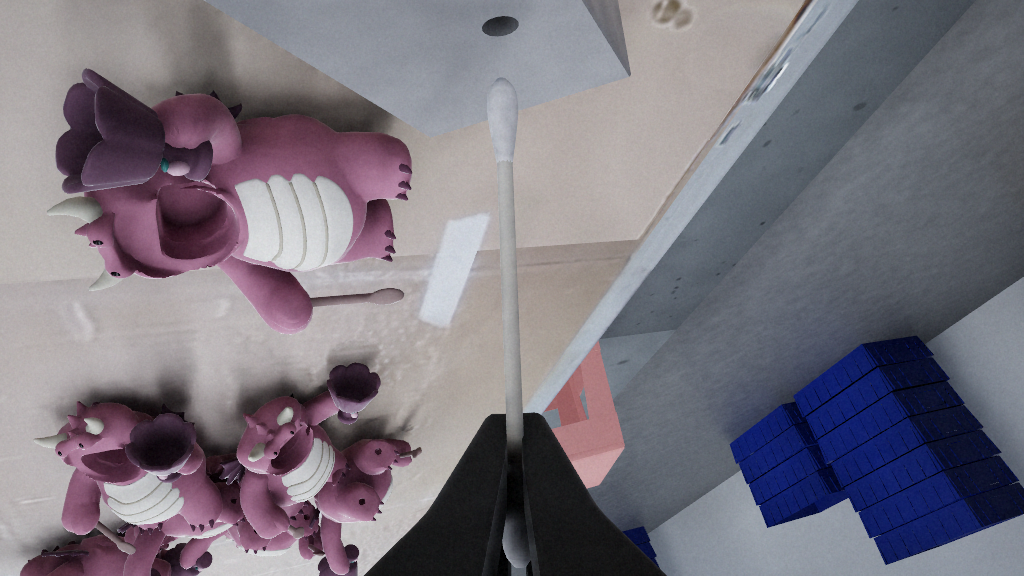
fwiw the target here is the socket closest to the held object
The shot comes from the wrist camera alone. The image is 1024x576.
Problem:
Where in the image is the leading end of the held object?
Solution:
(501, 78)

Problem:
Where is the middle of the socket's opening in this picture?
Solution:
(500, 26)

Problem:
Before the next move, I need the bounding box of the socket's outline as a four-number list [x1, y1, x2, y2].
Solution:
[481, 15, 518, 36]

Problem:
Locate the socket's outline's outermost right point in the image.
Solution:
(519, 23)

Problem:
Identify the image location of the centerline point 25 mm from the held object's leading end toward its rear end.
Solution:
(507, 233)

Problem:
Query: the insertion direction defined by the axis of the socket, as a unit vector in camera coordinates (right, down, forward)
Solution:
[-0.14, -0.98, 0.17]

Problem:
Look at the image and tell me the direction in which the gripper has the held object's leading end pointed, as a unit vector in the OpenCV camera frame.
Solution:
[-0.04, -0.98, 0.18]

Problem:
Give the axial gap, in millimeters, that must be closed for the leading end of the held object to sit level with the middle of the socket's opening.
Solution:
12 mm

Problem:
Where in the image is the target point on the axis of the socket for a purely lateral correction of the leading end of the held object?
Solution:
(509, 91)

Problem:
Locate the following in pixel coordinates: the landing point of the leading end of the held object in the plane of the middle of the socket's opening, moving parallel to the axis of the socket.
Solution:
(491, 11)

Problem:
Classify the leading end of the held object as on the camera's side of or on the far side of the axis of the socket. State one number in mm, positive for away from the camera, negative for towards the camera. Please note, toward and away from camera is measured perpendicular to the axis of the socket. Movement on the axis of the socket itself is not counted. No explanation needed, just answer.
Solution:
-5

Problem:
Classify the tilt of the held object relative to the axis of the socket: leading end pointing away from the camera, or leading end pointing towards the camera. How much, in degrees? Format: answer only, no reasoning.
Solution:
0.7 degrees away

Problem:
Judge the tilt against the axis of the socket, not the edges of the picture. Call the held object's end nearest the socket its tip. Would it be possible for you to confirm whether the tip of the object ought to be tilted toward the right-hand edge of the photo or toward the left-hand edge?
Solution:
It ought to be tilted toward the left-hand edge.

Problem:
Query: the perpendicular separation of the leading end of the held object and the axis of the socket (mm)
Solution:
5
